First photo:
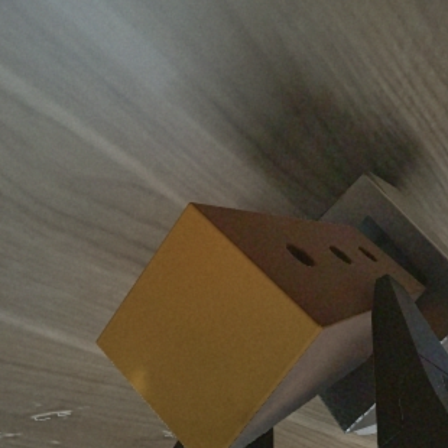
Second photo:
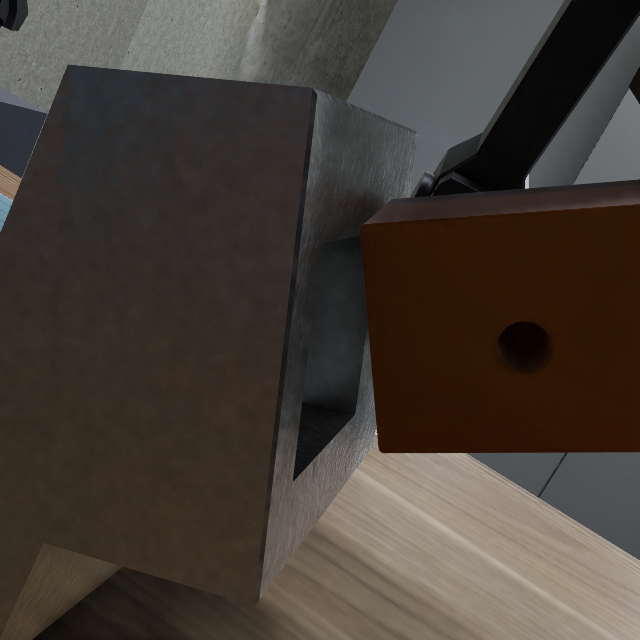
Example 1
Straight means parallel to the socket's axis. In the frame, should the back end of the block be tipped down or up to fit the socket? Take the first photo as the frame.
up
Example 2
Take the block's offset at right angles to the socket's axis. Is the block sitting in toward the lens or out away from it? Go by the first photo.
in
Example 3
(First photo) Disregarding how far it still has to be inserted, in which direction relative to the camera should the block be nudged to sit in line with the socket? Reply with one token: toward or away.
away
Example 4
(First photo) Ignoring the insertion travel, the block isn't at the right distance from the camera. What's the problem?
It's too close to the camera.
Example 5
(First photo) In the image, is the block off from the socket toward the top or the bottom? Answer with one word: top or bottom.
bottom
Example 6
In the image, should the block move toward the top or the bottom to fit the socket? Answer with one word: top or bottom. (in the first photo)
top
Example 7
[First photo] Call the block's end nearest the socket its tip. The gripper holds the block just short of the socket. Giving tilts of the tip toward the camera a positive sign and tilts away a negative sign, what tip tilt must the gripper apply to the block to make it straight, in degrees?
+8°
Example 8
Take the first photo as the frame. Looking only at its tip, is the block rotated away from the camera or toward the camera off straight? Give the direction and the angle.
Away from the camera, 8°
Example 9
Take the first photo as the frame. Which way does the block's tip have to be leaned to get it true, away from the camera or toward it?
Toward
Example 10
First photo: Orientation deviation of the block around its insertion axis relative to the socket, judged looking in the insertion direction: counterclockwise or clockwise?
counterclockwise
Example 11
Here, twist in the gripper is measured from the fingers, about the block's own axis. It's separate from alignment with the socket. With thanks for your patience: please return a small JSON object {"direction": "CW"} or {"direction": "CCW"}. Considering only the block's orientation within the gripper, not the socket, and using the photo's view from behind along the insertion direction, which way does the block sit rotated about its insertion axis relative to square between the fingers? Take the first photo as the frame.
{"direction": "CCW"}
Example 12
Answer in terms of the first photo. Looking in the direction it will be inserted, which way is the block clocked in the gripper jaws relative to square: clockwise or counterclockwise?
Counterclockwise
